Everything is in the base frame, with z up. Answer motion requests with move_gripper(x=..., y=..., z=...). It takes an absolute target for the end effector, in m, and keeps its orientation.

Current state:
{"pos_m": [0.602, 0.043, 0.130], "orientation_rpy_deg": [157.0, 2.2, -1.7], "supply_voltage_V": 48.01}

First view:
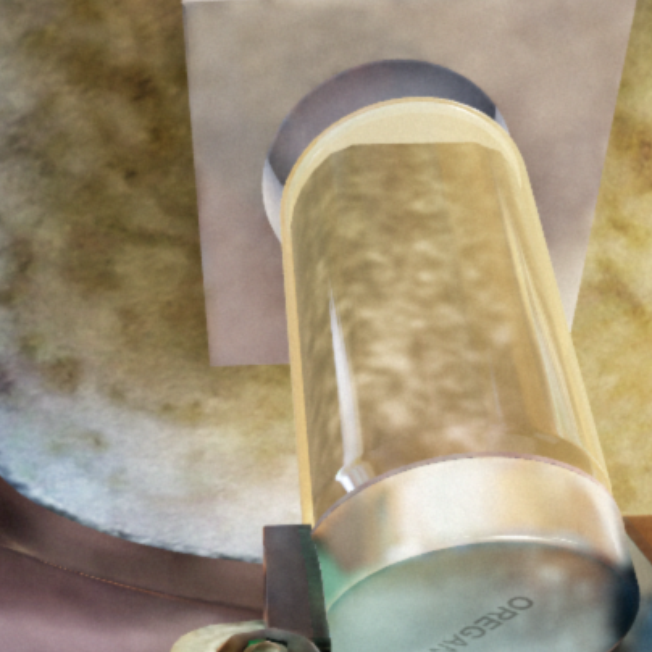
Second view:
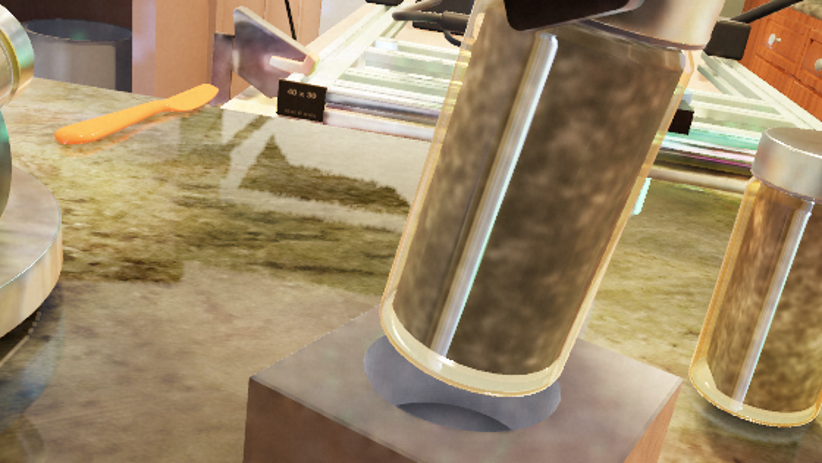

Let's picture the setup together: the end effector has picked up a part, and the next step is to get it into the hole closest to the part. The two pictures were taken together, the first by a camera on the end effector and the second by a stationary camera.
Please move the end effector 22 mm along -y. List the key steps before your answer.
Now at [0.602, 0.043, 0.130]
Move by [0.000, -0.022, 0.000]
x: 0.602 + 0.000 = 0.602
y: 0.043 - 0.022 = 0.021
z: 0.130 + 0.000 = 0.130
Final answer: move_gripper(x=0.602, y=0.021, z=0.130)
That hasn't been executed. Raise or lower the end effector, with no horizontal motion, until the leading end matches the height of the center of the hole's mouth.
move_gripper(x=0.602, y=0.043, z=0.123)
